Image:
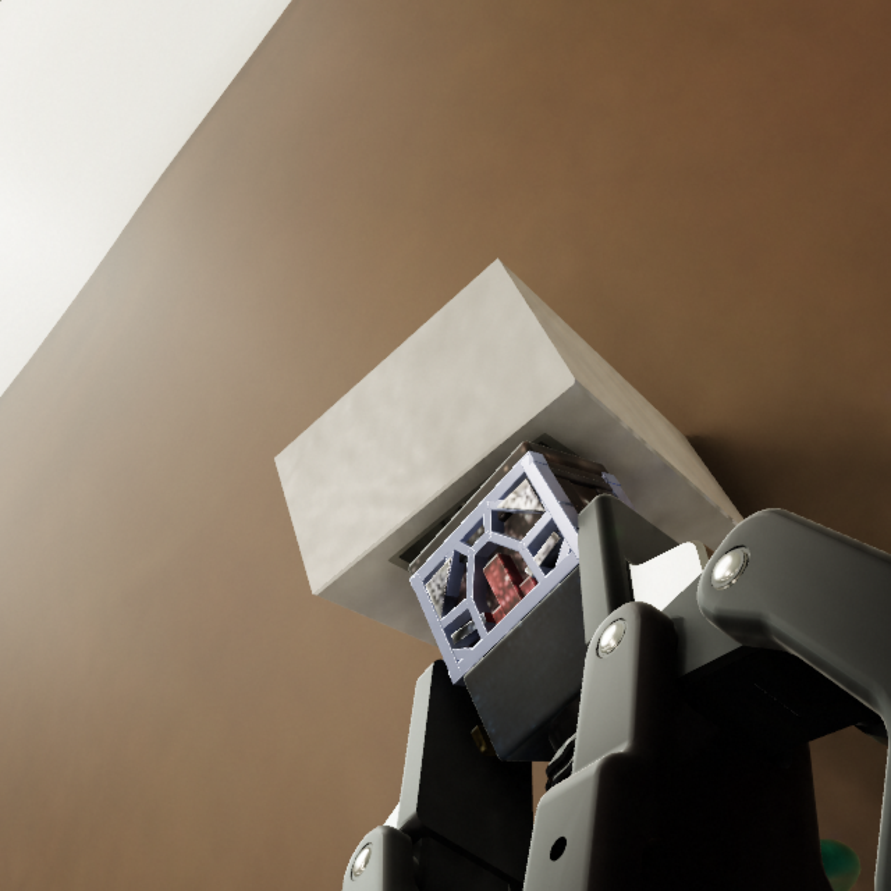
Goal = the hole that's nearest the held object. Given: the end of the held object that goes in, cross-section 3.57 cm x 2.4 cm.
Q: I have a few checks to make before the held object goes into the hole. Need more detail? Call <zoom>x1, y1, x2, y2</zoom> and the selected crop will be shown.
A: <zoom>270, 220, 750, 700</zoom>
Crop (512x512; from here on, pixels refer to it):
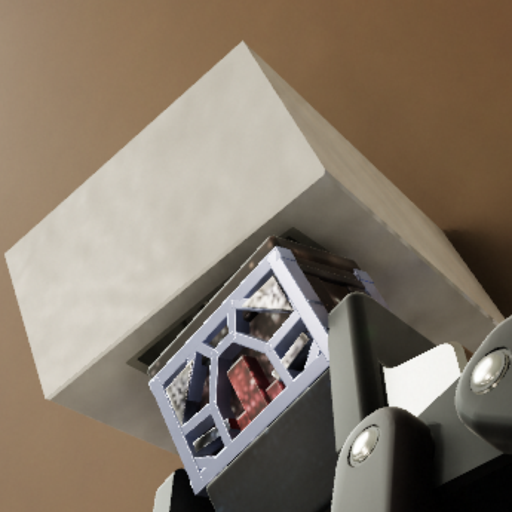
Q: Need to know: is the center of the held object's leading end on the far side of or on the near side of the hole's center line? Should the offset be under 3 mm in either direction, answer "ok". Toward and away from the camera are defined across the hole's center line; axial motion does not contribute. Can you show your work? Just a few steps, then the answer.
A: Leading end at (248,313), hole at (251,322)
Gap along the axis ≈ 3.9 mm
Pushed straight in, it lands at (241,297)
Its miss has a component of 26.9 px to the near side
Scale that way ≈ 3.4 px/mm
Offset = 26.9 / 3.4 = 7.9 mm
Answer: near side
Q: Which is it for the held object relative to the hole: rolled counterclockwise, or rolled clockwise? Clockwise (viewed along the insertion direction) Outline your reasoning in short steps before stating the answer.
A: Across its leading end, its midline runs from (187,378) to (315,244)
Matched to the hole, that would run from (175,374) to (326,249)
So it's rolled about 11° counterclockwise
Answer: counterclockwise
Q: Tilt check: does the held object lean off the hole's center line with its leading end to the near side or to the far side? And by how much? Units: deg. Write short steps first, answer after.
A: If it were straight, the held object would be seen about 53° from end-on
It's seen about 57° from end-on
Its back end leans 57 - 53 = 4° to the far side, so its leading end points to the near side
Answer: 4° to the near side
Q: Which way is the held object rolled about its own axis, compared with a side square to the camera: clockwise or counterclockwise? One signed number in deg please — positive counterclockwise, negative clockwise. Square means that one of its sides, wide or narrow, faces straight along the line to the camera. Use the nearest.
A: 29
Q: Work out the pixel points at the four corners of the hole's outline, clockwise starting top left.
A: (135,359), (292,231), (364,287), (216,400)
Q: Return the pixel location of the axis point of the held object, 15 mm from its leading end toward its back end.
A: (287,381)
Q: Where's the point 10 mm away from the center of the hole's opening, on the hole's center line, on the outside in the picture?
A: (272,364)
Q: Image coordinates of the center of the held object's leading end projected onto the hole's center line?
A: (259,338)
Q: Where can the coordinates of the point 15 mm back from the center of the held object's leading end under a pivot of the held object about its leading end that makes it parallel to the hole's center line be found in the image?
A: (281,380)
